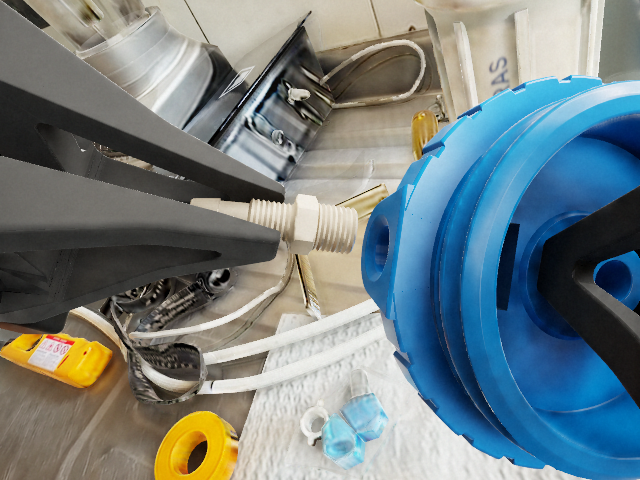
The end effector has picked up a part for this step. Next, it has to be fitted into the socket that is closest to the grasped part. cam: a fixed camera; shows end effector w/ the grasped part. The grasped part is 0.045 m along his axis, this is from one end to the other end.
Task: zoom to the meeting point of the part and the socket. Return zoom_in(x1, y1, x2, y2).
zoom_in(170, 140, 410, 380)
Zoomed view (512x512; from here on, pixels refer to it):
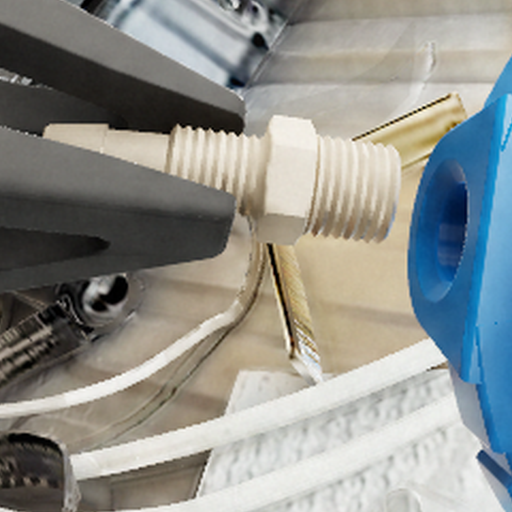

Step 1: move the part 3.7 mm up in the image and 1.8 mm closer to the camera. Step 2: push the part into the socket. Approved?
Not yet. That move goes the wrong way. Swing the part's back end 3° closer to the camera, pivoting on its leading end. Move the part 3.7 mm down in the image and 1.8 mm closer to the camera. Then push it straight in.
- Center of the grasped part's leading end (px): (388, 195)
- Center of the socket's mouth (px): (440, 230)
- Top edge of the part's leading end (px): (394, 145)
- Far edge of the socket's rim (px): (420, 226)
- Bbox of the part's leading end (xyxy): [375, 145, 401, 245]
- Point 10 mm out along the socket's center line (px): (367, 220)
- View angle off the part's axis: 77°
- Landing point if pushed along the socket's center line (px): (439, 202)
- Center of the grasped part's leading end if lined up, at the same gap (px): (388, 223)
